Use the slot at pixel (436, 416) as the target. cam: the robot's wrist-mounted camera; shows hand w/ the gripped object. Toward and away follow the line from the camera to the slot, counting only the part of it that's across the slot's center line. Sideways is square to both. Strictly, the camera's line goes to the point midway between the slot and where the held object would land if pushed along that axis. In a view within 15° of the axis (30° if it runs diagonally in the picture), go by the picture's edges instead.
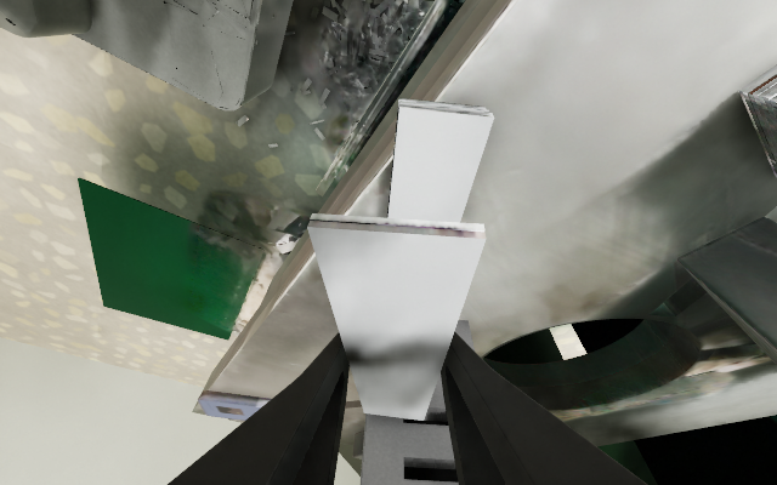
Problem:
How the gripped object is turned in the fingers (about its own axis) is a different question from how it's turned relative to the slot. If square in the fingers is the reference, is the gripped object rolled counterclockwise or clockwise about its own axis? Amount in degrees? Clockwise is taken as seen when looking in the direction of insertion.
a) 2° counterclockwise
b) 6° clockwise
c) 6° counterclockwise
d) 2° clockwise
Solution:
b
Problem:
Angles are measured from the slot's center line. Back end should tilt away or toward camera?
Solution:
away
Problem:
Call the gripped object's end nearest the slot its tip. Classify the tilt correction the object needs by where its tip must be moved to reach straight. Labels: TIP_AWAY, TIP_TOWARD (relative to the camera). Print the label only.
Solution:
TIP_TOWARD
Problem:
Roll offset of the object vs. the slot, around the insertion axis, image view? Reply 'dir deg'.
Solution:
cw 5
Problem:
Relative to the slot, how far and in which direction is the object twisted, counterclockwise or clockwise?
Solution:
It's twisted 5° clockwise.
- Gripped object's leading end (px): (393, 413)
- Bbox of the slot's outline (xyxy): [403, 405, 471, 427]
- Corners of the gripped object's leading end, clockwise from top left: (365, 405), (423, 413), (423, 420), (364, 413)
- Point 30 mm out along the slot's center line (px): (447, 398)
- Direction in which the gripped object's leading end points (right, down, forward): [0.01, 0.70, 0.71]
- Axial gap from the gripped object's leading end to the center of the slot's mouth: 2.0 mm
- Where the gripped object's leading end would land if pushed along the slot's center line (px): (393, 414)
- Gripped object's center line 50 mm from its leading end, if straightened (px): (404, 379)
